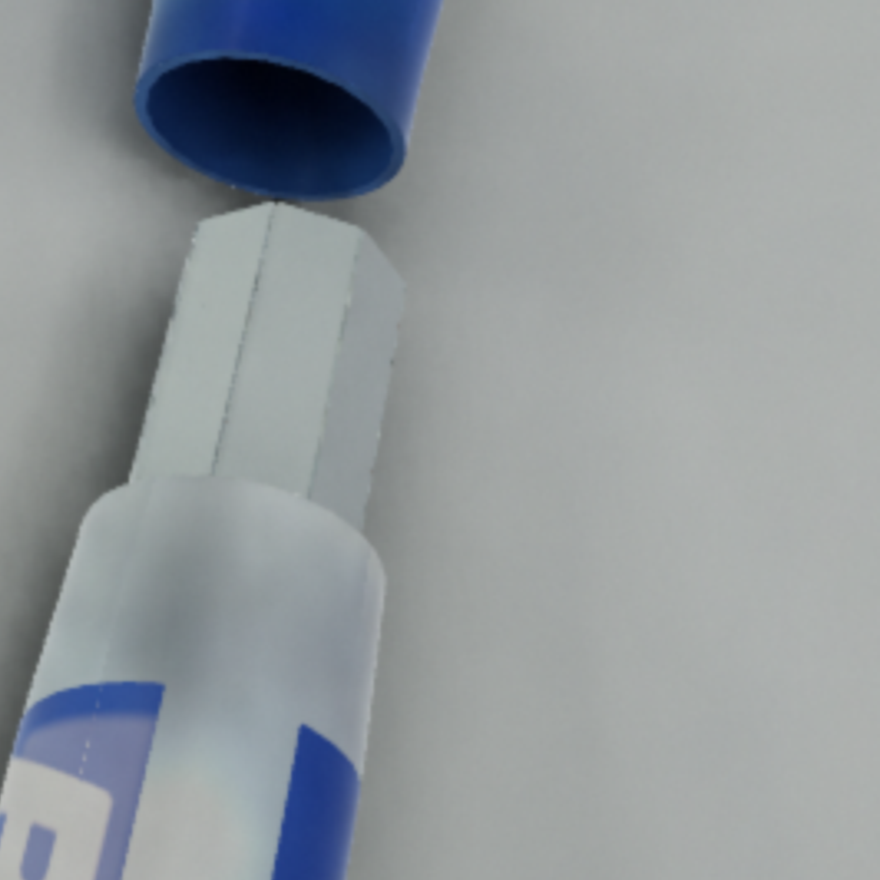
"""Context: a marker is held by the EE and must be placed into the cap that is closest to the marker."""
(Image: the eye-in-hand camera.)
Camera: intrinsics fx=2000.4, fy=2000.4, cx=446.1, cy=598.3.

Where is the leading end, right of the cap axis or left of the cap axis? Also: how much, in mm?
3 mm right

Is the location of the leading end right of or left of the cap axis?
Right

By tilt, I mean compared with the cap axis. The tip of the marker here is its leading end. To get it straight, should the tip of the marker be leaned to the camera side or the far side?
Lean it 13° to the camera side.

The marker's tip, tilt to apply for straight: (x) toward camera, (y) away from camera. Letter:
x

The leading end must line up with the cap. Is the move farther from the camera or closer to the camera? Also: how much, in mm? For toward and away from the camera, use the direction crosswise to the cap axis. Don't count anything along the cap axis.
1 mm closer
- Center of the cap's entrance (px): [269, 130]
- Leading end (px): [293, 279]
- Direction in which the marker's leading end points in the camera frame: [0.13, -0.85, 0.50]
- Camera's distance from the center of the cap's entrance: 11.8 cm
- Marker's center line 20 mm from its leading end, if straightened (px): [224, 611]
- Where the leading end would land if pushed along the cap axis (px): [319, 155]
